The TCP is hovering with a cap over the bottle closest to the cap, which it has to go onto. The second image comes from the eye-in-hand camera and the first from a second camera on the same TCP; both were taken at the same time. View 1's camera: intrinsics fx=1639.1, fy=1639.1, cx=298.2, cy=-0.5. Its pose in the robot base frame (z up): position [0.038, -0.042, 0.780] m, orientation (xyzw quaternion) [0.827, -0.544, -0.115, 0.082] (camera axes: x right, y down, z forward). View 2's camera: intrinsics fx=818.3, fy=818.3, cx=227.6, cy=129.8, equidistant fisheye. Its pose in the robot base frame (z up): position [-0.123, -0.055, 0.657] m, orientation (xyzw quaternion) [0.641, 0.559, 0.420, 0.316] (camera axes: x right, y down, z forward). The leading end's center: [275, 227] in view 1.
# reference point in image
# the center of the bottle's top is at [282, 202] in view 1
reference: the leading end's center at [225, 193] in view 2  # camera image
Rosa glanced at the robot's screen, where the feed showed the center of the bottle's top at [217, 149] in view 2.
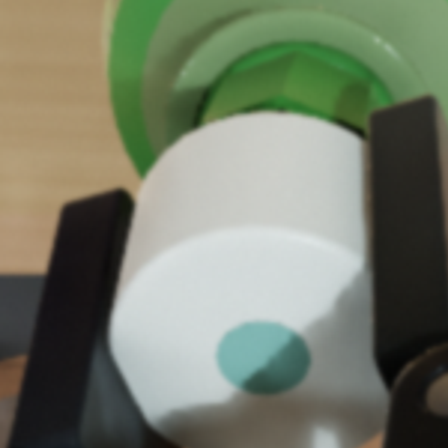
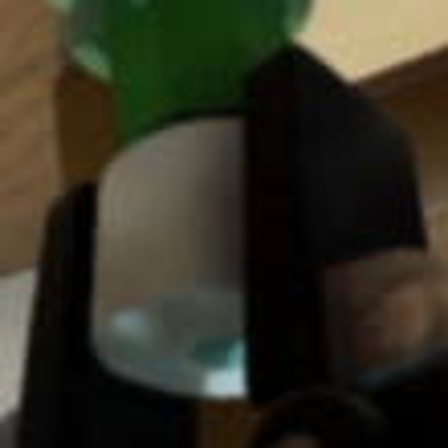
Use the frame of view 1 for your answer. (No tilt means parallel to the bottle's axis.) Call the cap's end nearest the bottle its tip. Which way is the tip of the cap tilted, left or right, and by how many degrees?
Left, 7 degrees
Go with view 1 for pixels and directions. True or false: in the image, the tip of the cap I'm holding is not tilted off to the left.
False
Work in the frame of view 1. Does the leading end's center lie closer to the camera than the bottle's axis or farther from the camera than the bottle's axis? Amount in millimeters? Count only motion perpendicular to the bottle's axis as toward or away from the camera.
0.3 mm farther
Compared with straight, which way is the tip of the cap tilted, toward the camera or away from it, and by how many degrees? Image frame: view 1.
Toward the camera, 12°
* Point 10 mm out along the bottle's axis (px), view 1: [271, 239]
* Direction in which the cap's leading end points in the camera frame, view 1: [0.05, -0.48, 0.87]
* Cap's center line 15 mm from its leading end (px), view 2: [229, 306]
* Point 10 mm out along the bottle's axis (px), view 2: [232, 223]
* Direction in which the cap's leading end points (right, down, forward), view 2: [-0.04, -0.78, 0.62]
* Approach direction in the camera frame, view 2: [-0.19, -0.88, 0.45]
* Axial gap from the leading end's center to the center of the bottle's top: 6.1 mm
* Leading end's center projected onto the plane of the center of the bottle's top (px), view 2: [215, 148]
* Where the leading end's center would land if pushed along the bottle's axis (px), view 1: [282, 205]
